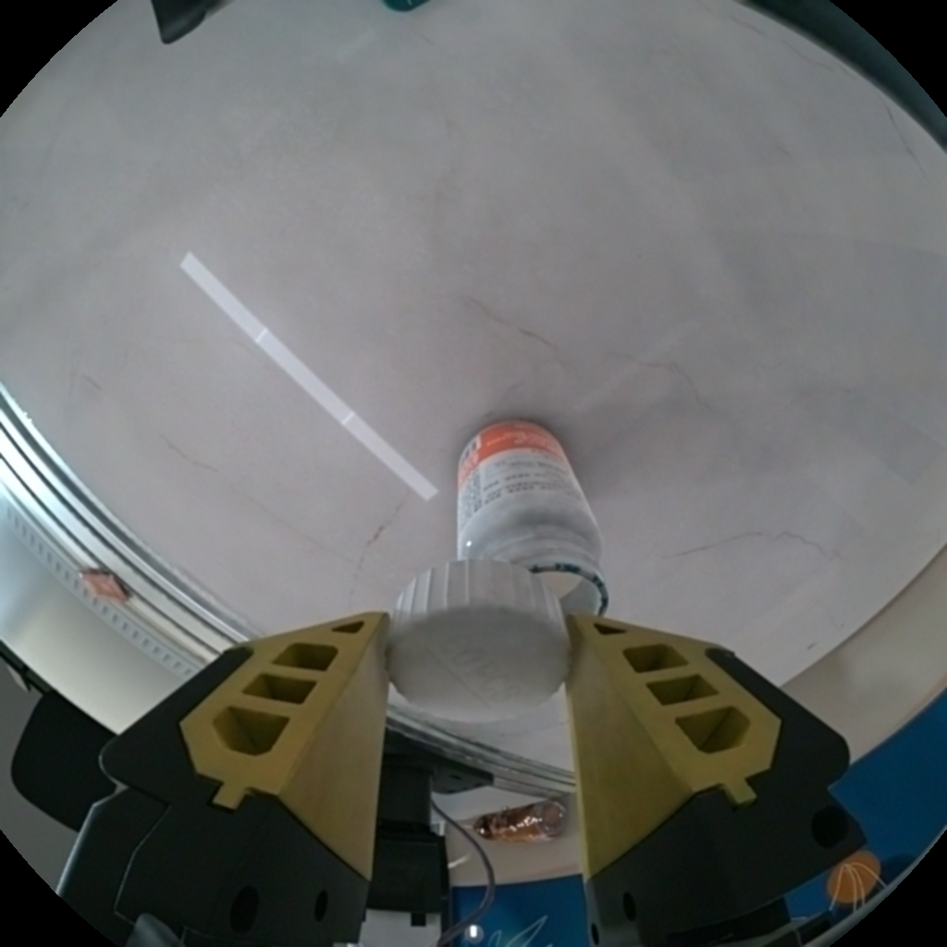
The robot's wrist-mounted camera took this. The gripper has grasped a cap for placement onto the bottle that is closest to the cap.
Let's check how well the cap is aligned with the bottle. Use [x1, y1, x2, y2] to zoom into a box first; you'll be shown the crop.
[250, 410, 660, 820]
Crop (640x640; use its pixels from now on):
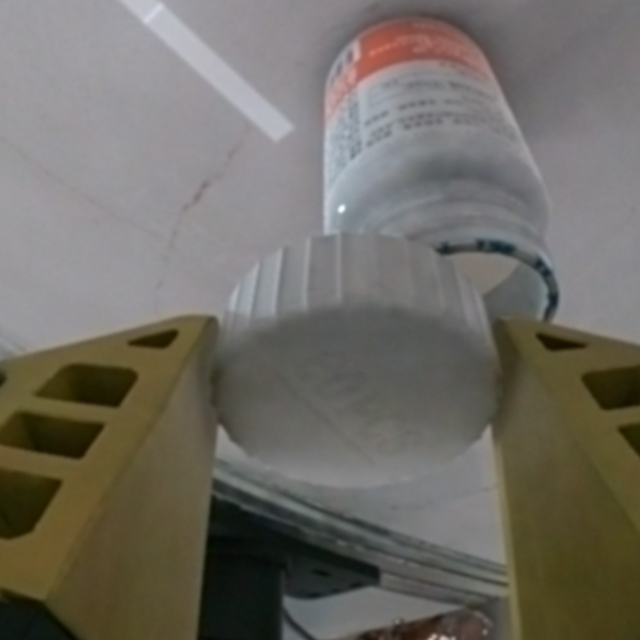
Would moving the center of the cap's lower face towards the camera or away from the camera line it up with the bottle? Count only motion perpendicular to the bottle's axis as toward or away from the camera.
Away
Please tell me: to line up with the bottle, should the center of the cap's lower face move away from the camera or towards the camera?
Away
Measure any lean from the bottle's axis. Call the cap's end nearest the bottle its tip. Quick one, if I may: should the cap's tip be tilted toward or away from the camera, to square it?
Toward
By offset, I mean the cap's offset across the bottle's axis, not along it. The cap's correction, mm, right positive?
17 mm
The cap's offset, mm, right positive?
-17 mm
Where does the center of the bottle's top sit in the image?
[457, 320]
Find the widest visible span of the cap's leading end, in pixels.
264
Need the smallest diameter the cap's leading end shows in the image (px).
193
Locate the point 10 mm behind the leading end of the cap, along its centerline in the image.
[356, 384]
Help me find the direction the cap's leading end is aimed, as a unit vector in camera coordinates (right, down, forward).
[-0.01, -0.36, 0.93]
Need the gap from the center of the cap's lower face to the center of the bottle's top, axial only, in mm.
4
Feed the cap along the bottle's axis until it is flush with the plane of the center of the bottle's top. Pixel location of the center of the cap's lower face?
[354, 320]
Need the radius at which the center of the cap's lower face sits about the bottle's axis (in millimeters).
17
